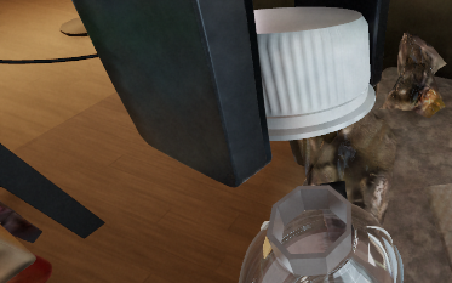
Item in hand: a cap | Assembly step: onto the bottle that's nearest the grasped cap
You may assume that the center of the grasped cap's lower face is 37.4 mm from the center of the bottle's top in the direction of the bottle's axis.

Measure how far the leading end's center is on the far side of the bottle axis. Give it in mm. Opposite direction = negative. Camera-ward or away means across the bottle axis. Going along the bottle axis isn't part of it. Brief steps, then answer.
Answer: Leading end at [299, 101], bottle at [310, 218]
Gap along the axis ≈ 37.4 mm
Pushed straight on, it lands at [315, 203]
Its miss has a component of 13.2 px further from the camera
Scale that way ≈ 2.99 px/mm
Offset = 13.2 / 2.99 = 4.4 mm
So: 4.4
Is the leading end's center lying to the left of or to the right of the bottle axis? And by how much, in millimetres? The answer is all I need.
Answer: Right, 2.2 mm
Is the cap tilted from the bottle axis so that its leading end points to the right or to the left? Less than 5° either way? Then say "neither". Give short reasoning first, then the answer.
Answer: Leading end at [299, 101]
10 mm back along its center line: [290, 50]
If it were straight, that would be at [291, 55]
The difference has a component of 0.3 px to the left
At about 5.77 px/mm, that's 0.3 / 5.77 = 0.1 mm
Its top leans asin(0.1 / 10) = 1° that way, so its leading end points to the right
So: neither
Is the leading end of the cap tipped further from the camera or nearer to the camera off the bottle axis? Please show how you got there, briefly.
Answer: If it were straight, the cap would be seen about 53° from end-on
It's seen about 67° from end-on
Its top leans 67 - 53 = 14° further from the camera, so its leading end points nearer to the camera
So: Nearer
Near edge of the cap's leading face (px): [307, 139]
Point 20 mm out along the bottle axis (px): [301, 174]
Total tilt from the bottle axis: 14°
